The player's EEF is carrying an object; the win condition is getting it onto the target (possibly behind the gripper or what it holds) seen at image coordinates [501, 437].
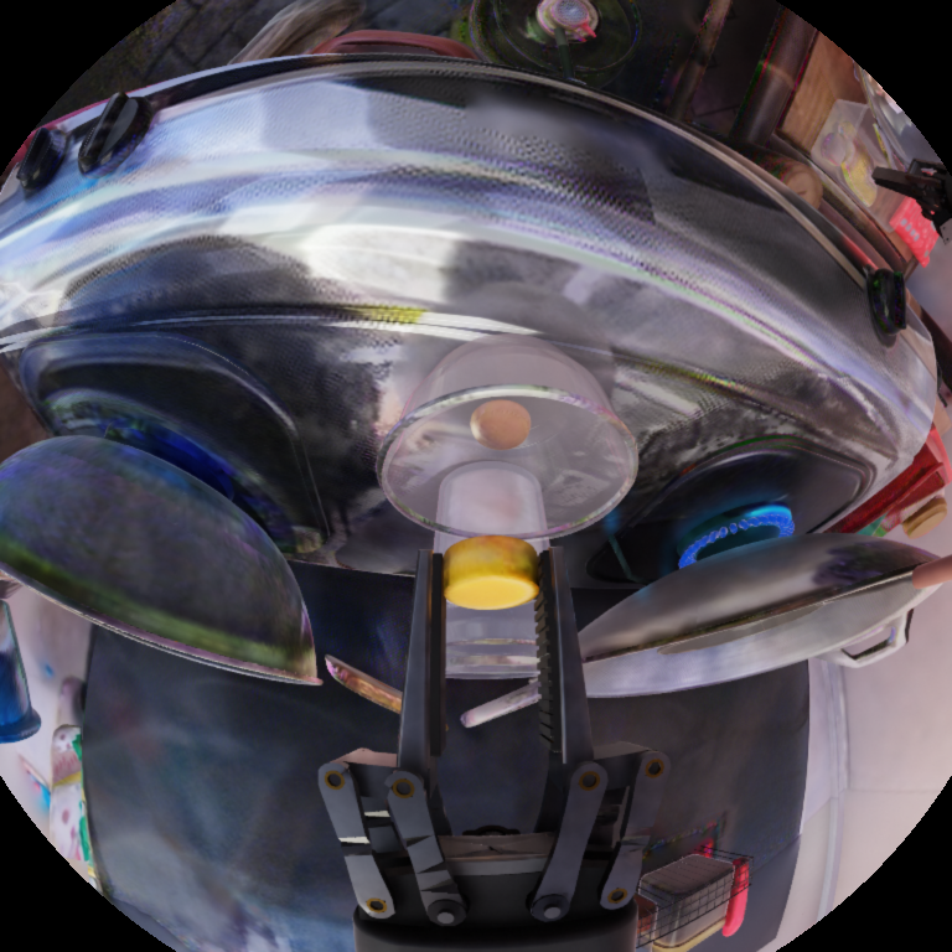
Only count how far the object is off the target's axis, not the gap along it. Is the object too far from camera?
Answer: Yes
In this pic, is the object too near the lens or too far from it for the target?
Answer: Too far
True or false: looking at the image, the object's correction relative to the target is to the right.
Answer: True
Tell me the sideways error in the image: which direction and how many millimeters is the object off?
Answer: Left, 5 mm
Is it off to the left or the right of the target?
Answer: left
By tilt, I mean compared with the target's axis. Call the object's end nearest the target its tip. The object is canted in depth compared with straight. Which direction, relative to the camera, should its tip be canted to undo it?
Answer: Toward the camera
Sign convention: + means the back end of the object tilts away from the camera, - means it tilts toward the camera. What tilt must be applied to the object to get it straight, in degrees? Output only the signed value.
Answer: +5
